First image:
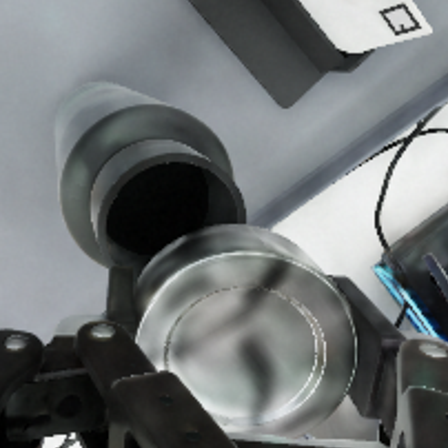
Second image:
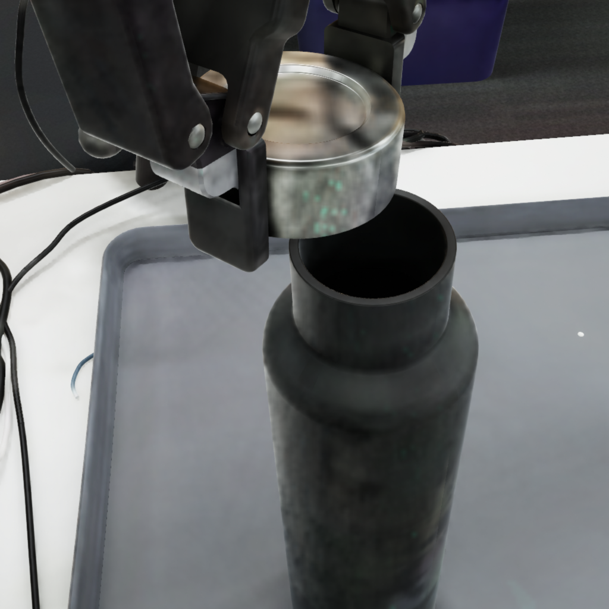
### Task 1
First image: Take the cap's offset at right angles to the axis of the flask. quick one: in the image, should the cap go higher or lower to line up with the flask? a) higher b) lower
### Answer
a
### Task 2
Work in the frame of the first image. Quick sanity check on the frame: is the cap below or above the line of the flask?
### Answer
Below
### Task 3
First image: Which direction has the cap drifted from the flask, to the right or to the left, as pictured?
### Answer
It has drifted to the right.
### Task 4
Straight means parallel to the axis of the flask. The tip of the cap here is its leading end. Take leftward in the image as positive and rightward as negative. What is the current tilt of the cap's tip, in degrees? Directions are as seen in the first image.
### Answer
-8°
